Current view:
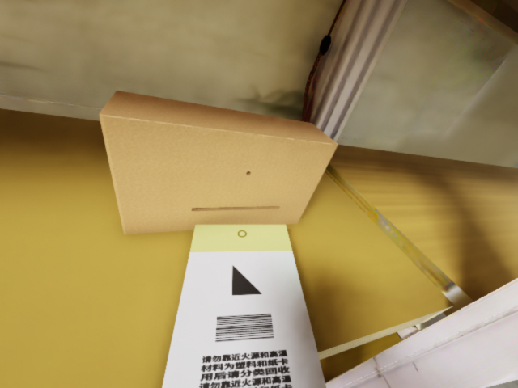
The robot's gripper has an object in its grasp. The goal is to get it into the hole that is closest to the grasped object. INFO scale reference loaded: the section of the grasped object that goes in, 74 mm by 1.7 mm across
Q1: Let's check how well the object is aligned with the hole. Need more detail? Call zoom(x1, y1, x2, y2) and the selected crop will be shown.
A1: zoom(150, 108, 430, 388)
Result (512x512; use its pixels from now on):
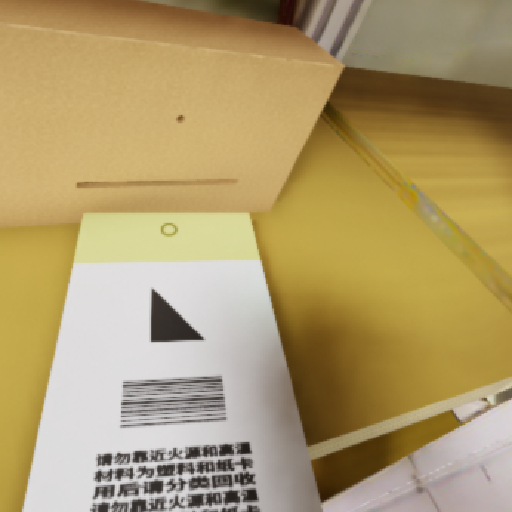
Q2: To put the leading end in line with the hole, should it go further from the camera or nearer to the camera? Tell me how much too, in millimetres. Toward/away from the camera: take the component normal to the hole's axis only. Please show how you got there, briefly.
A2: Leading end at (168, 213), hole at (164, 183)
Gap along the axis ≈ 10.0 mm
Pushed straight in, it lands at (163, 197)
Its miss has a component of 13.2 px further from the camera
Scale that way ≈ 1.48 px/mm
Offset = 13.2 / 1.48 = 8.9 mm
Answer: Nearer, 8.9 mm
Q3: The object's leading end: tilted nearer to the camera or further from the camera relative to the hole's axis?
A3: Further
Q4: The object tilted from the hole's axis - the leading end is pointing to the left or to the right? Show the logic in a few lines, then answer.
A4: Leading end at (168, 213)
50 mm back along its center line: (171, 322)
If it were straight, that would be at (202, 317)
The difference has a component of 30.6 px to the left
At about 2.89 px/mm, that's 30.6 / 2.89 = 10.6 mm
Its rear end leans asin(10.6 / 50) = 12° that way, so its leading end points to the right
Answer: Right
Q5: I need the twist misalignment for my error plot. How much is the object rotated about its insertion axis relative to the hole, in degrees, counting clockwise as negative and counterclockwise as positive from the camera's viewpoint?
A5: 9°
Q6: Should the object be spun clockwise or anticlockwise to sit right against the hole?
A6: clockwise
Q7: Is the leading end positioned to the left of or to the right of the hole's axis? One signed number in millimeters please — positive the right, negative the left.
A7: -2.3
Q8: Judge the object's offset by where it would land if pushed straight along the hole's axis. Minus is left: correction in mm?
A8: 2.3 mm
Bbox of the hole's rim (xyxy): [76, 178, 239, 188]
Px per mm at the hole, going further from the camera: 1.5
